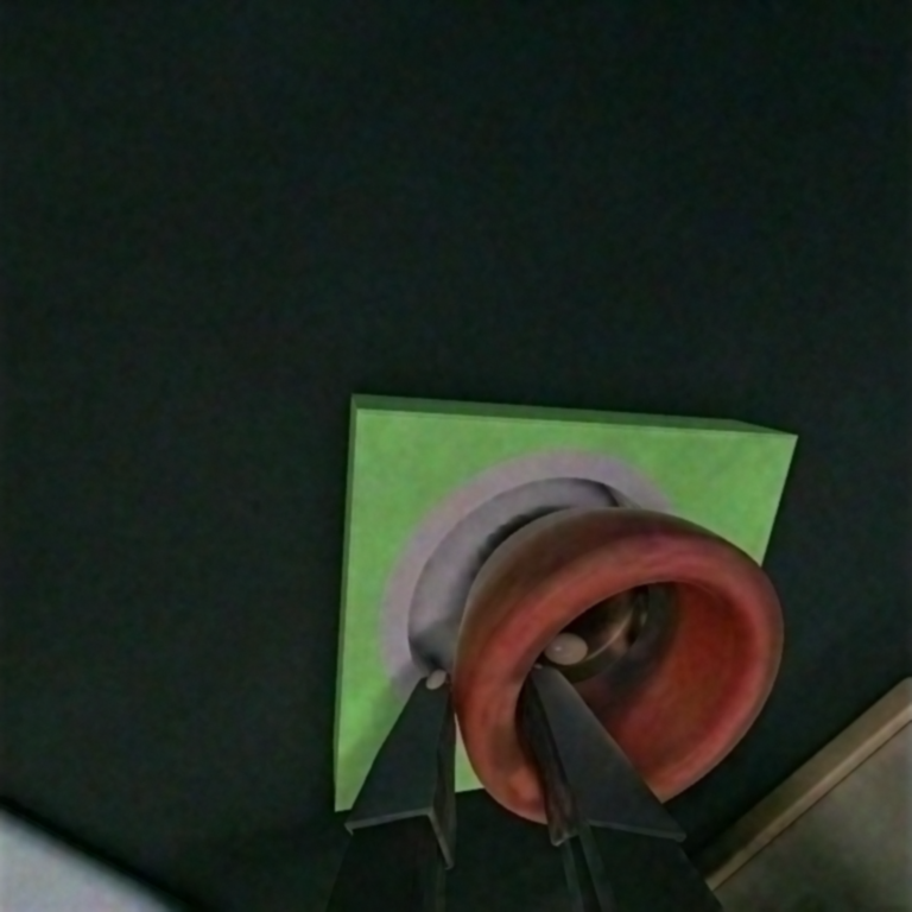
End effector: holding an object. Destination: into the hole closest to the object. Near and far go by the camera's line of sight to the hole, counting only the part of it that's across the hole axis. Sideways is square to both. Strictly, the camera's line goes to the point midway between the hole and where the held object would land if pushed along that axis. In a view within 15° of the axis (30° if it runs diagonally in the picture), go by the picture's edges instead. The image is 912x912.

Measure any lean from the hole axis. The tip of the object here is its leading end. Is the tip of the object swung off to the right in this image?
Yes.

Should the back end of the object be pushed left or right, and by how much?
Right, 2°

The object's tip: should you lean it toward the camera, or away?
away

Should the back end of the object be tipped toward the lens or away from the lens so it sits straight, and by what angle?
Toward the lens, 2°

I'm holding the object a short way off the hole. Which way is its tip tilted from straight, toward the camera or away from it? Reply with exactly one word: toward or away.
toward

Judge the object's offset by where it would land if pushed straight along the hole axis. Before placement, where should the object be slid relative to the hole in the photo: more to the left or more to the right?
It should be slid more to the left.

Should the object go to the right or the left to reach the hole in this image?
The left

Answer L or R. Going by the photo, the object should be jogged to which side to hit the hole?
L
